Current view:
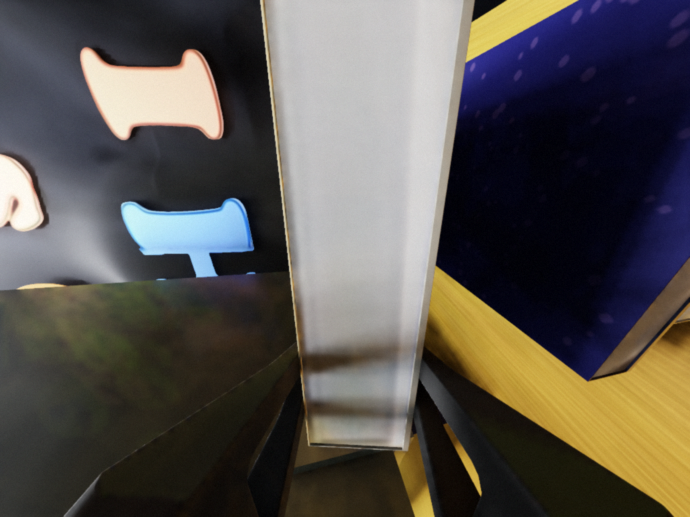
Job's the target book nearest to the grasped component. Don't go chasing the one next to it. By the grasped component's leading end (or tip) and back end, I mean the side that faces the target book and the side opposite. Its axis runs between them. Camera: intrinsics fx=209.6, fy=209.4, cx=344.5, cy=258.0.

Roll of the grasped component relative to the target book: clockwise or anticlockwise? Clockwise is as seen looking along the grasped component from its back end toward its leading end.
Anticlockwise

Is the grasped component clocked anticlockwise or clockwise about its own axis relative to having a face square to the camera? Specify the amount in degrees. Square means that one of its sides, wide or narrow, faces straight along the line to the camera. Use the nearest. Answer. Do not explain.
8° clockwise

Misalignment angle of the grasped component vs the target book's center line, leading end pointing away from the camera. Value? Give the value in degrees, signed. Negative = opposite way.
-15

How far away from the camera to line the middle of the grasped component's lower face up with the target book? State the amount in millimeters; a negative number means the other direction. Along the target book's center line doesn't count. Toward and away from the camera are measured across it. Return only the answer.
0

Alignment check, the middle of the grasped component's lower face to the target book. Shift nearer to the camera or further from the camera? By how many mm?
0 mm

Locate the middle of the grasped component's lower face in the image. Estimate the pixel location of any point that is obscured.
[382, 215]

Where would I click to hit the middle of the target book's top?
[455, 178]

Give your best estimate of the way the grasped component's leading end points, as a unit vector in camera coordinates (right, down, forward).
[1.00, 0.01, -0.05]

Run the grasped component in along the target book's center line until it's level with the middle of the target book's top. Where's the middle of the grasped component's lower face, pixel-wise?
[449, 214]
